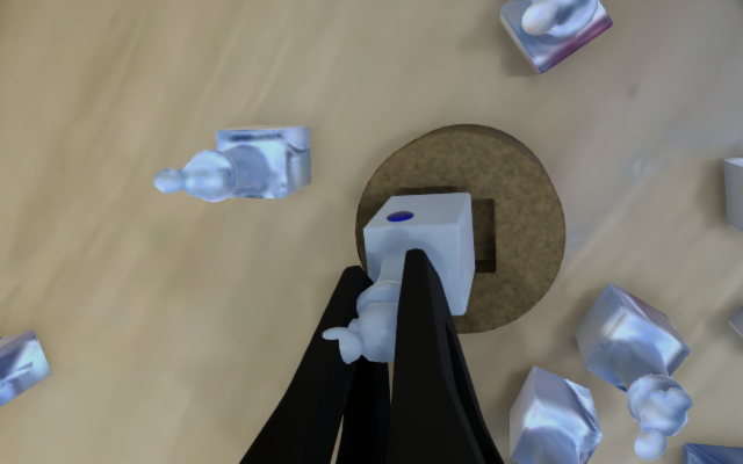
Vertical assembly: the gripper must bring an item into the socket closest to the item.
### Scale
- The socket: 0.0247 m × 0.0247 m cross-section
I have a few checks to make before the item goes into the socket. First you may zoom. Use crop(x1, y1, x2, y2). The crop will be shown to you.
crop(320, 170, 580, 430)
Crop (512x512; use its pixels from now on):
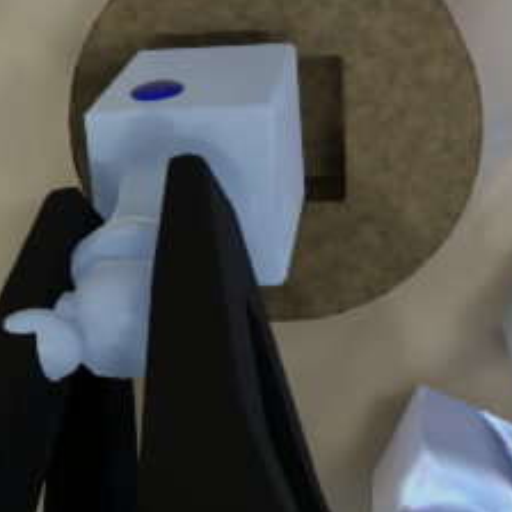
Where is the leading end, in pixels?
(221, 122)
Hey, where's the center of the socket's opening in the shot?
(267, 130)
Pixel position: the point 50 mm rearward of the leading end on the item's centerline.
(158, 252)
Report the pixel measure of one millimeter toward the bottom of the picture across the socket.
5.9
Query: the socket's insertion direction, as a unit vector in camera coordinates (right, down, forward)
[0.21, -0.23, 0.95]
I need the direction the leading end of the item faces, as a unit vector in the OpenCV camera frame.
[0.24, -0.29, 0.93]
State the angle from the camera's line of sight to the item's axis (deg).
19°
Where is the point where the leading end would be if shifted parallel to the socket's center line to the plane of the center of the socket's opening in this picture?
(232, 100)
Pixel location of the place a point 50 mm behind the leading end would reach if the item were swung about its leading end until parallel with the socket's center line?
(168, 225)
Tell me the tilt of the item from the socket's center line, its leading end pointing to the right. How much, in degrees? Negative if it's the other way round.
1
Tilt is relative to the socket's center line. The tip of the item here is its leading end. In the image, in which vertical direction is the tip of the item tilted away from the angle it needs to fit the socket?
Up
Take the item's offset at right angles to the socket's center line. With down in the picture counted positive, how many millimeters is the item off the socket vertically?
-4.8 mm
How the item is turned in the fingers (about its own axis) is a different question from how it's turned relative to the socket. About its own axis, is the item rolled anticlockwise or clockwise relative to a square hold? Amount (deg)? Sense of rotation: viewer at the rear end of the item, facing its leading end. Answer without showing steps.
clockwise, 8°
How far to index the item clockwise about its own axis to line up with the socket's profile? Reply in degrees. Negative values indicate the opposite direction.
1
